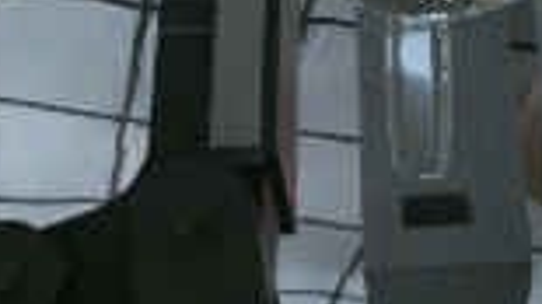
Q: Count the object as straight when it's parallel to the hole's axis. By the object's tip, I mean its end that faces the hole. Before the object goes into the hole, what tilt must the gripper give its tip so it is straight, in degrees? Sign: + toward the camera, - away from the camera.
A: +15°

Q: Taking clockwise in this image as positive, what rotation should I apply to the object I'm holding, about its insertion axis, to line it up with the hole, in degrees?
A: -9°

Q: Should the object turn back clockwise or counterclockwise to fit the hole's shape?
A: counterclockwise

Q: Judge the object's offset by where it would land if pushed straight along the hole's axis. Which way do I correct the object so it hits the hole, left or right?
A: right

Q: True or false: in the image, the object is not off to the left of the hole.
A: False

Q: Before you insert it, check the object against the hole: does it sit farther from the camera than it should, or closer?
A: Farther

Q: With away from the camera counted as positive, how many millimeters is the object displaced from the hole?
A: 5.8 mm

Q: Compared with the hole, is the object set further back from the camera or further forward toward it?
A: Further back
